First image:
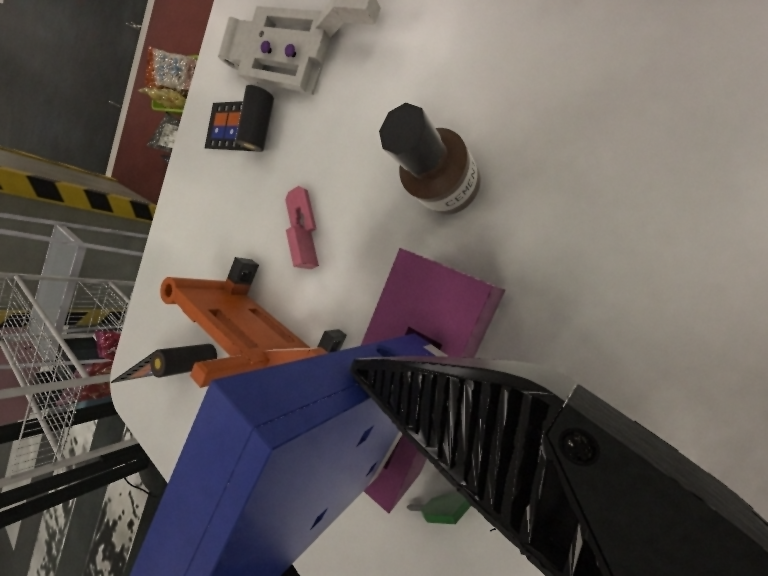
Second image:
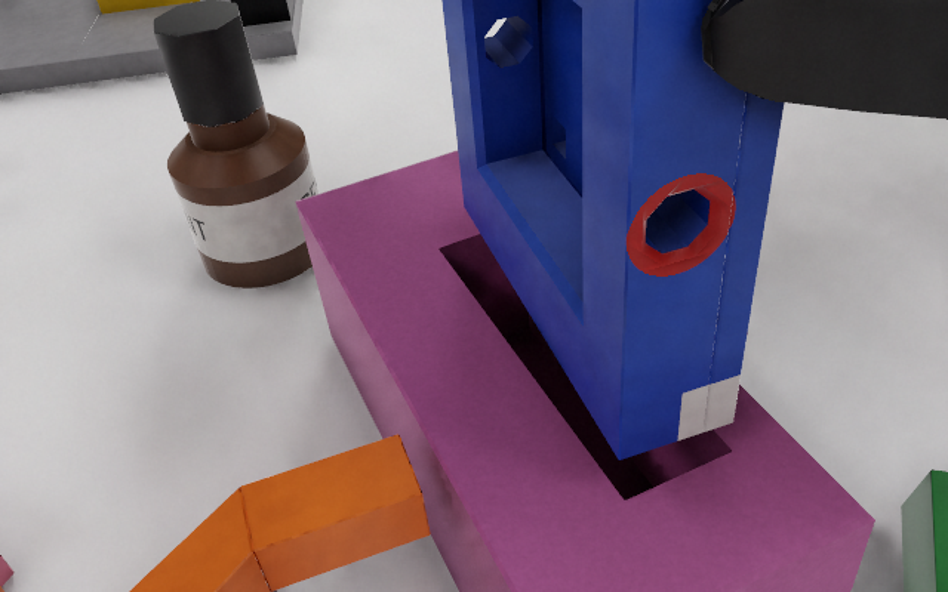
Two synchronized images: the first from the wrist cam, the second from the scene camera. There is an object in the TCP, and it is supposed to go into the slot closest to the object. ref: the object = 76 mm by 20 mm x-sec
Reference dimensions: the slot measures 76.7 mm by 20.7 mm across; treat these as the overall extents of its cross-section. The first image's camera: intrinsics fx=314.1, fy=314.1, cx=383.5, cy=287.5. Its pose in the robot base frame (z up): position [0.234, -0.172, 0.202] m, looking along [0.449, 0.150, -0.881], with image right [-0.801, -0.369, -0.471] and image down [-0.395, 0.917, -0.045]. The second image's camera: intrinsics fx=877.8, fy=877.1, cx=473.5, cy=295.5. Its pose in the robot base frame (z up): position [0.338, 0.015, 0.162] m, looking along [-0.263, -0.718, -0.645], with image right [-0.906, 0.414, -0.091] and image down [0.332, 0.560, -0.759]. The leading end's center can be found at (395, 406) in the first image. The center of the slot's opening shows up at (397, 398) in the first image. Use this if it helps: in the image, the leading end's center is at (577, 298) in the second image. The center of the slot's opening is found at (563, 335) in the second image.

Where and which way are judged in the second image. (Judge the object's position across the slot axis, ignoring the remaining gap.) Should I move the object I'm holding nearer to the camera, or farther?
I should move it nearer.

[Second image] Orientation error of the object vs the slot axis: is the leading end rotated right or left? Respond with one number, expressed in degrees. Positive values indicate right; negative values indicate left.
-1

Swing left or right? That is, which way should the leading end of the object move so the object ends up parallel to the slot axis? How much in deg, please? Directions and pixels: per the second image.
Right, 1 degree

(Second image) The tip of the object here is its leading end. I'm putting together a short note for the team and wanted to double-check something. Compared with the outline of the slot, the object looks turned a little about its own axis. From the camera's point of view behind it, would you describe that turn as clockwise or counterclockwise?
Clockwise

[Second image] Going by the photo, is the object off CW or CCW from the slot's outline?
It's off 6° CW.
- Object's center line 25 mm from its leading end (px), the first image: (371, 422)
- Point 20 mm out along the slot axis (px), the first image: (379, 409)
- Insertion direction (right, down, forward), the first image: [0.47, 0.05, 0.88]
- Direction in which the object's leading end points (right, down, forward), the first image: [0.46, 0.04, 0.89]
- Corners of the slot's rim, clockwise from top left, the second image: (438, 248), (521, 219), (732, 451), (624, 500)
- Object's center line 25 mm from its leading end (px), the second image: (576, 185)
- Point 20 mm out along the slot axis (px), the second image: (561, 252)
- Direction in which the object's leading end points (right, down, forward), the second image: [0.08, 0.76, 0.64]
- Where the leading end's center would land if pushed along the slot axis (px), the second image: (578, 329)
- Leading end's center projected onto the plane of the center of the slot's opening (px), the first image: (402, 401)

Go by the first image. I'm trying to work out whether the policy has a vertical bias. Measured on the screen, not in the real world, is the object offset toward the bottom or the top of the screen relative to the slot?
Bottom
